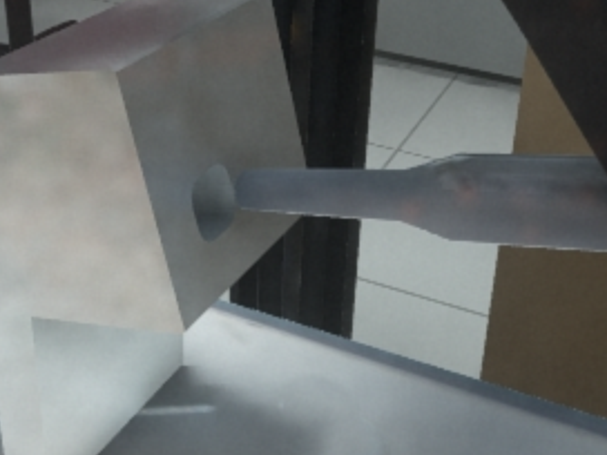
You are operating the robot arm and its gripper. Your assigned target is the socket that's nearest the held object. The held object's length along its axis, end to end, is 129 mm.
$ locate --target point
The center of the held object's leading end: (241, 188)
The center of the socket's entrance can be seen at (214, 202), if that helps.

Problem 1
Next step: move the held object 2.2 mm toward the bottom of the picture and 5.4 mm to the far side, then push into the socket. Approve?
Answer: Not yet. That move goes the wrong way. Move the held object 2.2 mm toward the bottom of the picture and 5.4 mm to the near side. Then guide it straight in.

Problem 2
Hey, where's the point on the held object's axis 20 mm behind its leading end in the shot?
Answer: (363, 193)

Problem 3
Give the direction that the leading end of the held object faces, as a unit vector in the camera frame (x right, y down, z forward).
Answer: [-0.88, 0.00, 0.47]

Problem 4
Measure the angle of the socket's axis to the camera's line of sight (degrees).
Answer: 55°

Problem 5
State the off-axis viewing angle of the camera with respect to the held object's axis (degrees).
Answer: 58°

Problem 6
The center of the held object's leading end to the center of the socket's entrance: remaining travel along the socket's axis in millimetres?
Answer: 1.1 mm

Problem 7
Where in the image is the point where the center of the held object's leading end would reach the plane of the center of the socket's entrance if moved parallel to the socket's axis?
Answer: (235, 188)

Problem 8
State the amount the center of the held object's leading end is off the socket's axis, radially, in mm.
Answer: 5.8 mm
